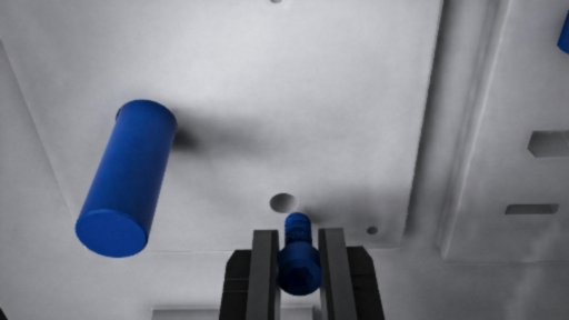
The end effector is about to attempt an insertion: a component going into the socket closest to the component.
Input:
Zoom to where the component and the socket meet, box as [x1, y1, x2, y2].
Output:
[230, 170, 380, 320]
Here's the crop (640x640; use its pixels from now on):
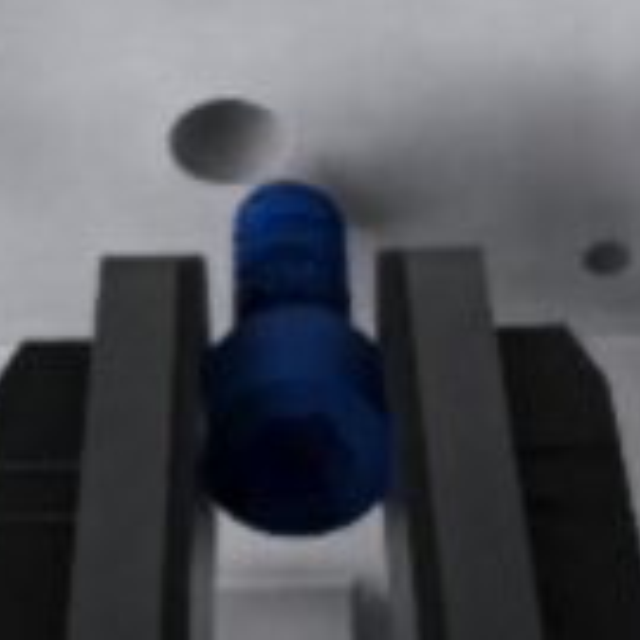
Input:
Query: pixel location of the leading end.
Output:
(288, 225)
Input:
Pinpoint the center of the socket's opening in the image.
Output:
(230, 143)
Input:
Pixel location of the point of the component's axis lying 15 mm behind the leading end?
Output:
(293, 341)
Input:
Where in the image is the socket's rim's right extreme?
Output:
(289, 143)
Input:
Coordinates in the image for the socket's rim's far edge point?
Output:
(230, 185)
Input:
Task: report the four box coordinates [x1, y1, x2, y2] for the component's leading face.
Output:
[232, 177, 345, 273]
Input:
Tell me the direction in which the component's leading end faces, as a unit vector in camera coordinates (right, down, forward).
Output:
[0.00, -0.43, 0.90]
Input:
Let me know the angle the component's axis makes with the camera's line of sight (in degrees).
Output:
32
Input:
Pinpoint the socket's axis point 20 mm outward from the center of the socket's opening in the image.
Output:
(229, 351)
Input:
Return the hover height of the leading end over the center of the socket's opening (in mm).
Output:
4.4
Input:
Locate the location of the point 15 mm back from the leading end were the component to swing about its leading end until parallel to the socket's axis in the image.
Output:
(292, 384)
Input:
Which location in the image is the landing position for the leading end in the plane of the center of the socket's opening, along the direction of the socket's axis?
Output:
(288, 182)
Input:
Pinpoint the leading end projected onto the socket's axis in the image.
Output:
(229, 186)
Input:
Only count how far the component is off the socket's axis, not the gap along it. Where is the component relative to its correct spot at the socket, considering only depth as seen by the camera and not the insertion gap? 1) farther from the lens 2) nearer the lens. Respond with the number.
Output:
1
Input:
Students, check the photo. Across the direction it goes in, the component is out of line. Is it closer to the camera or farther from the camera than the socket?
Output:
Farther
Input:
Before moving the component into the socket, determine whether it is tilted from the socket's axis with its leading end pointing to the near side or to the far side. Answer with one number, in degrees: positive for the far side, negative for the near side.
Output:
15
